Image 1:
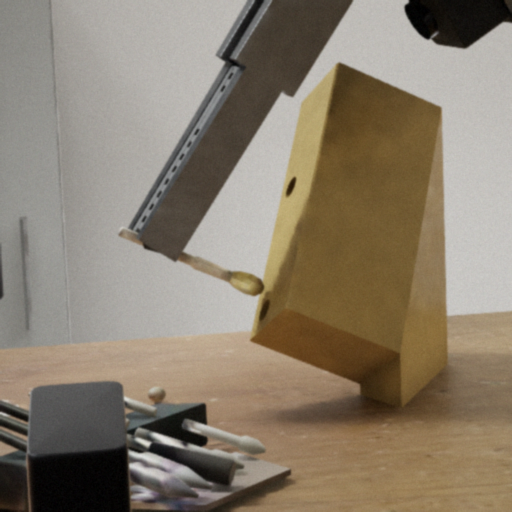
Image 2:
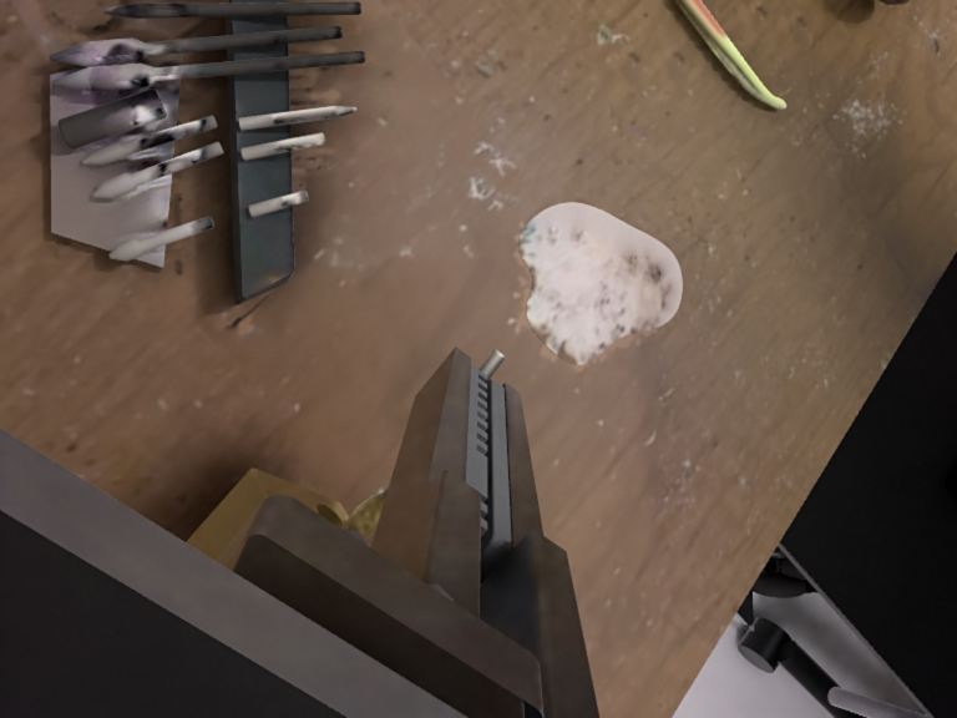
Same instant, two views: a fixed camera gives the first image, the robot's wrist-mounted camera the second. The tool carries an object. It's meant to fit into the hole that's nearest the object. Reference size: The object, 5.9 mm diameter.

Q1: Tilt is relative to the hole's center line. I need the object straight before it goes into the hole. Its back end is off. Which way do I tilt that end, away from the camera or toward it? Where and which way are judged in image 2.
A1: Away from the camera.
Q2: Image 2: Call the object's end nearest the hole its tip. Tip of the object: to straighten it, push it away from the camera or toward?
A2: Toward
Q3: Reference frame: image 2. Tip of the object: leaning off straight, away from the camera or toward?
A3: Away
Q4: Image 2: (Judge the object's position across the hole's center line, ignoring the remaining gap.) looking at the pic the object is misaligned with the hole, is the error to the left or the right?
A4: to the right
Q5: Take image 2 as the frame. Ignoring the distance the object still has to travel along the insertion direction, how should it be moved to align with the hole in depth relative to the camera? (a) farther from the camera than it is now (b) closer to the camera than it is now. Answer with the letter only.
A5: a
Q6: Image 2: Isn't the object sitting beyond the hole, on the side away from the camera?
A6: No
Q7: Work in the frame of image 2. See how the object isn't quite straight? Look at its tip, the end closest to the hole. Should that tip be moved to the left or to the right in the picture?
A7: Left
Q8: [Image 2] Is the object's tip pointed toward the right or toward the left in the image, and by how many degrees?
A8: Toward the right, 5°
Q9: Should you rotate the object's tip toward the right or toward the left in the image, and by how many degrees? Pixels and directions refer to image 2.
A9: Toward the left, 5°
